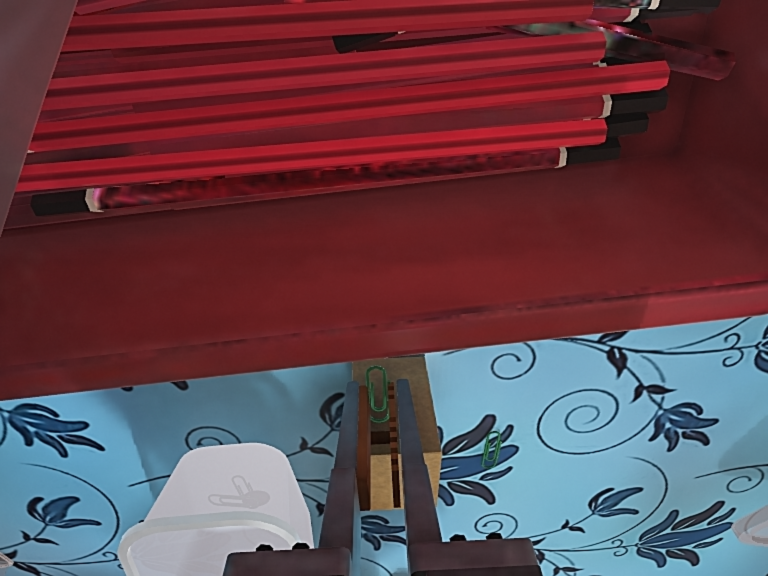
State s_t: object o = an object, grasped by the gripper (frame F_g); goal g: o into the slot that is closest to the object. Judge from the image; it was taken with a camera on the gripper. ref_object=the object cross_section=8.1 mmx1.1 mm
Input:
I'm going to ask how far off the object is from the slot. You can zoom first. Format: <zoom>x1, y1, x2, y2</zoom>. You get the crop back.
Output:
<zoom>310, 340, 430, 460</zoom>
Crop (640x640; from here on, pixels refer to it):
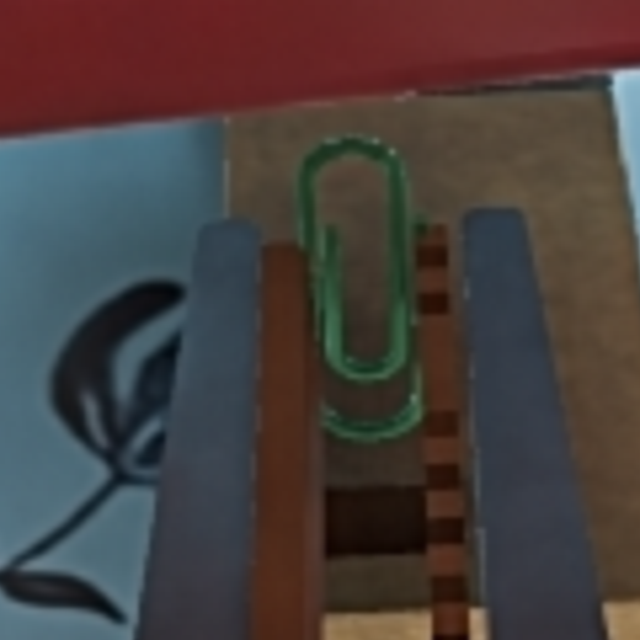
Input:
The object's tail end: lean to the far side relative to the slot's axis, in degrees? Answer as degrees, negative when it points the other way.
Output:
-4
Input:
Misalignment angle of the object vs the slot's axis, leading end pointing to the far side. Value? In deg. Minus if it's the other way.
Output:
+4
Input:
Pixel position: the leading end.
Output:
(368, 437)
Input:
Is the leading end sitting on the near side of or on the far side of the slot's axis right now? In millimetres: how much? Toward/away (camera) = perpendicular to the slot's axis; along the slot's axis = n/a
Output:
2 mm to the far side
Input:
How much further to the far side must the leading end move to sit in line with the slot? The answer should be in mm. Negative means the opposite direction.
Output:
-2
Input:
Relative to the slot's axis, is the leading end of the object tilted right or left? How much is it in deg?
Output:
0 deg
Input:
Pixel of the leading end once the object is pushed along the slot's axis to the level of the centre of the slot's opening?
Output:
(369, 498)
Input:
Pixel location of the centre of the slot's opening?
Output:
(375, 520)
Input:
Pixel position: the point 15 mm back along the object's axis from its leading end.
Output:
(365, 292)
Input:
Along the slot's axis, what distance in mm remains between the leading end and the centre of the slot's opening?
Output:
6 mm
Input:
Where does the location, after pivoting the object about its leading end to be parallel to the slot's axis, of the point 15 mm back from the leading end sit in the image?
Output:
(367, 280)
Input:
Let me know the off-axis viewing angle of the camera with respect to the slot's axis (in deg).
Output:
39
